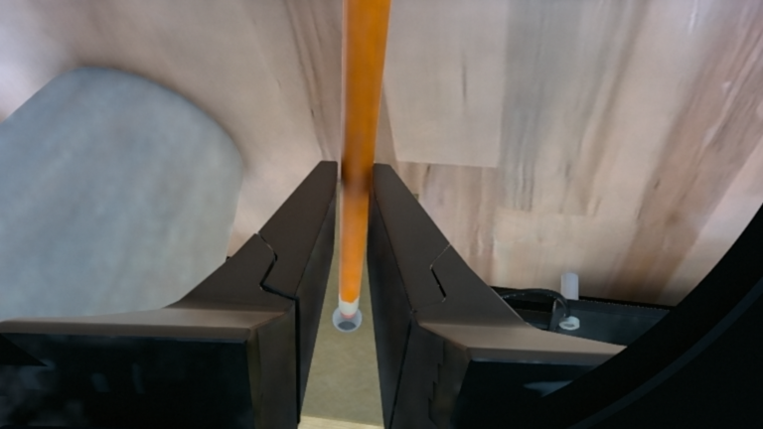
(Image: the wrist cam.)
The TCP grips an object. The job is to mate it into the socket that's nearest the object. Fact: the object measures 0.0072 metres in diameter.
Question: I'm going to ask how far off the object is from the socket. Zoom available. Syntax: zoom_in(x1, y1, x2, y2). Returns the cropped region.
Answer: zoom_in(310, 260, 410, 360)
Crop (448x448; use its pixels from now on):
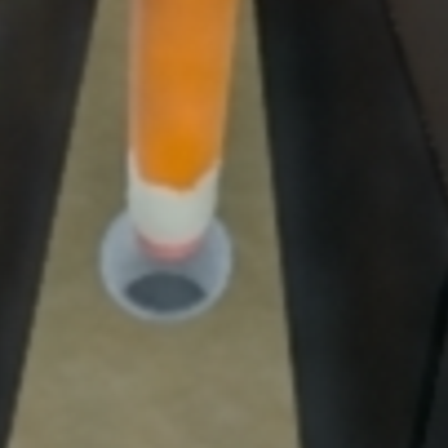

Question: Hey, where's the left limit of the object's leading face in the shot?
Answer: [133, 225]

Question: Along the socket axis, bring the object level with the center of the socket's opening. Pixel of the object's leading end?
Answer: [167, 276]

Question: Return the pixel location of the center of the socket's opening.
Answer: [166, 258]

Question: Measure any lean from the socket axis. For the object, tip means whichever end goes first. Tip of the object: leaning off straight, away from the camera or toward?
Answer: Away

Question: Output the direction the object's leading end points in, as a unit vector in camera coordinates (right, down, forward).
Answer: [-0.07, 0.47, 0.88]

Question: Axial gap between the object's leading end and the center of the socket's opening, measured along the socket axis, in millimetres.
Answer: 11.4 mm

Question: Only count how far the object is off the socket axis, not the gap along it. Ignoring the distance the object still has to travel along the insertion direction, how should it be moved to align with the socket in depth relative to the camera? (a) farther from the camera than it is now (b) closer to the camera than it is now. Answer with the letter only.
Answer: a

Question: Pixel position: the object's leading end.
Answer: [170, 226]

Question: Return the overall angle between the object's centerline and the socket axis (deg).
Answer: 4.5°

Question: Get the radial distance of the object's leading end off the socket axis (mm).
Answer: 1.7 mm
